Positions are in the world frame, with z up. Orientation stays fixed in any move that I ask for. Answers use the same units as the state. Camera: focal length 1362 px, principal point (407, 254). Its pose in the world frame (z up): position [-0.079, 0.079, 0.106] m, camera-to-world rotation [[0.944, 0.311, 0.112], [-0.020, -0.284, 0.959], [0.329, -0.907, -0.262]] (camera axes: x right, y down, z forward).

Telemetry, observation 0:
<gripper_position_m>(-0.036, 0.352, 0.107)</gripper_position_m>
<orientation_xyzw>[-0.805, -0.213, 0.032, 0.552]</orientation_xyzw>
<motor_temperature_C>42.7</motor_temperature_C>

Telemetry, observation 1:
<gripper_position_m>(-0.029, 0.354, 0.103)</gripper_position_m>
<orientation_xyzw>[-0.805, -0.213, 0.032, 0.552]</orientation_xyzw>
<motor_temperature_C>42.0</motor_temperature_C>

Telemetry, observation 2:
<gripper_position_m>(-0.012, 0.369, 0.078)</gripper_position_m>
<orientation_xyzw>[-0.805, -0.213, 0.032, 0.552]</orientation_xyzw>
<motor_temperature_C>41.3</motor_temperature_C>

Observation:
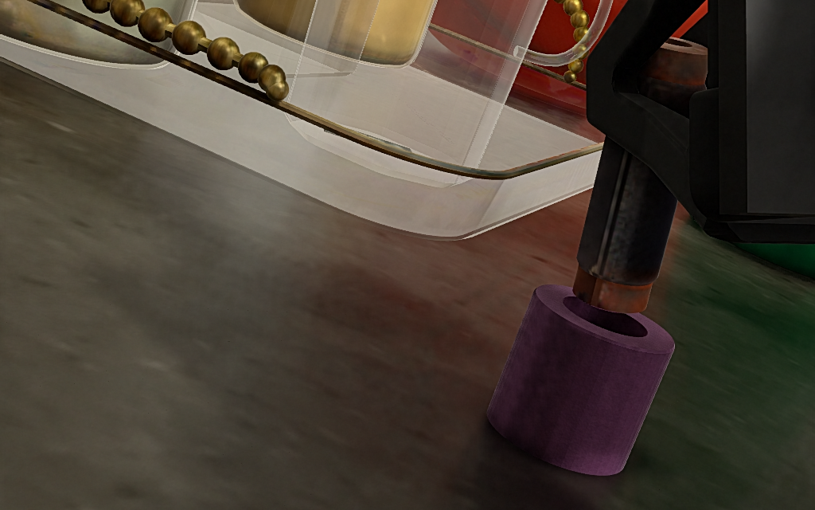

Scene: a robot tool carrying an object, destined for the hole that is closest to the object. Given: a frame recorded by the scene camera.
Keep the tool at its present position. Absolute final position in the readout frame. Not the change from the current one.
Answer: (-0.012, 0.369, 0.078)

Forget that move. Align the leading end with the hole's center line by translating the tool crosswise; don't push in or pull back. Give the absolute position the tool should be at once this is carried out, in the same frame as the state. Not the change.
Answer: (-0.012, 0.369, 0.078)

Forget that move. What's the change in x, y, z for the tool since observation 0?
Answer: (0.024, 0.017, -0.029)
